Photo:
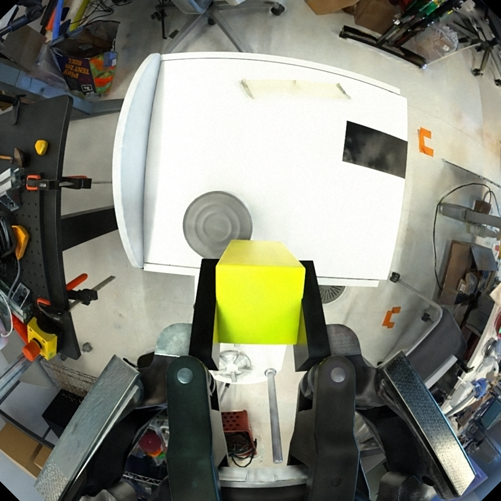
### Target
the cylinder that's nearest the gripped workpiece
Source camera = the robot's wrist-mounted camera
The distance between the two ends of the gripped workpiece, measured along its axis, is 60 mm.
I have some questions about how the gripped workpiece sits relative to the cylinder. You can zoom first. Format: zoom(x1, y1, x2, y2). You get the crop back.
zoom(110, 120, 350, 360)
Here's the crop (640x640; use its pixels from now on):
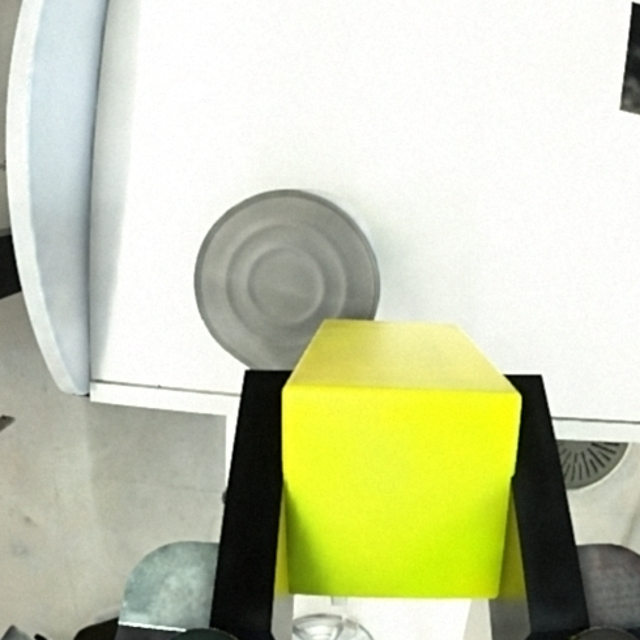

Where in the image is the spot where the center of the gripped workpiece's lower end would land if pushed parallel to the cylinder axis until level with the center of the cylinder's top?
(386, 372)

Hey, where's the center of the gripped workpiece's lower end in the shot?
(388, 387)

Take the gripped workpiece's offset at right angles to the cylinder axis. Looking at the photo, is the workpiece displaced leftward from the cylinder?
No

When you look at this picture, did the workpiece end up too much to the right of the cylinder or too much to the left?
right

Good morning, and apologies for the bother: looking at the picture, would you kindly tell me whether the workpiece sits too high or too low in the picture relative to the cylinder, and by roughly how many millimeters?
Too low, by 20 mm

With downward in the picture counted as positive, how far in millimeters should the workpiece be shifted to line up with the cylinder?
-20 mm

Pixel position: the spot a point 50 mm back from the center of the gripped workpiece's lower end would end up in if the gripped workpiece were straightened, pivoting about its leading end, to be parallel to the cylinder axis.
(402, 499)

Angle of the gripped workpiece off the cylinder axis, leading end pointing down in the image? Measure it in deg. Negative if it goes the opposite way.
5

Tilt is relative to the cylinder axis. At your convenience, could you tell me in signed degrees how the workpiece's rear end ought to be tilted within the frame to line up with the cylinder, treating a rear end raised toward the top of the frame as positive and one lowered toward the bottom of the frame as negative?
-5°

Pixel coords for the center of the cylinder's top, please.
(283, 288)

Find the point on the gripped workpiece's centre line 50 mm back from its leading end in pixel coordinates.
(395, 473)

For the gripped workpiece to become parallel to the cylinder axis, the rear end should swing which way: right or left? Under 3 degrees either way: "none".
none
